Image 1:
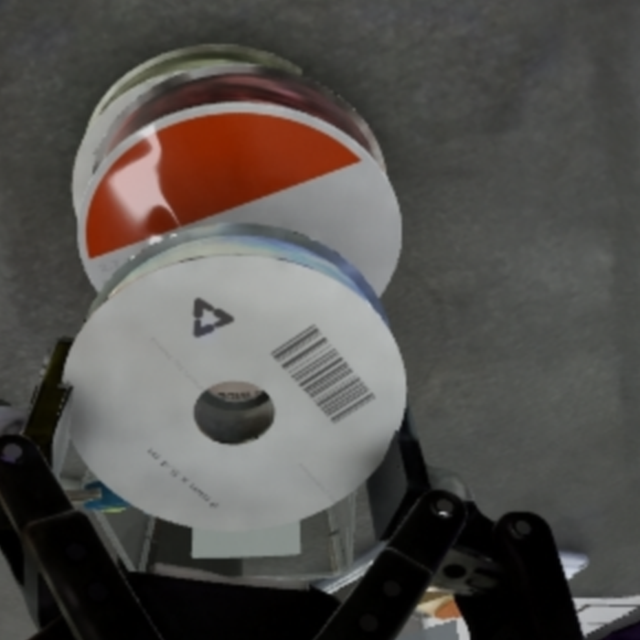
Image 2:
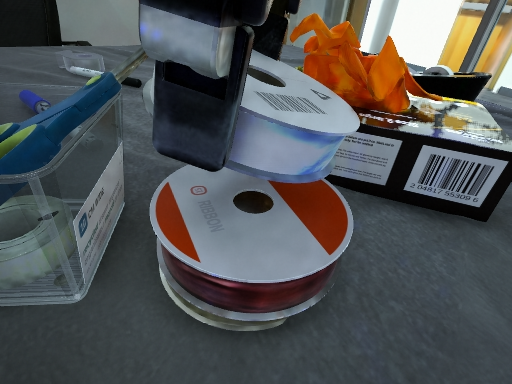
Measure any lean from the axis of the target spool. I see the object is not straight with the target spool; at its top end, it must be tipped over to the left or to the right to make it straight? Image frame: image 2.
It must be tipped to the left.

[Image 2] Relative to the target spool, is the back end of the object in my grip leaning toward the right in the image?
Yes

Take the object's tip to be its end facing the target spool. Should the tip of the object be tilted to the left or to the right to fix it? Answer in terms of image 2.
The tip should be tilted to the right.

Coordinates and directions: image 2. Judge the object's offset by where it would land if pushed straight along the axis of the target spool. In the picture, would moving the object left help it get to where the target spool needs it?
No

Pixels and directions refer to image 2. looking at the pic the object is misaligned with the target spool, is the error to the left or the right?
to the left
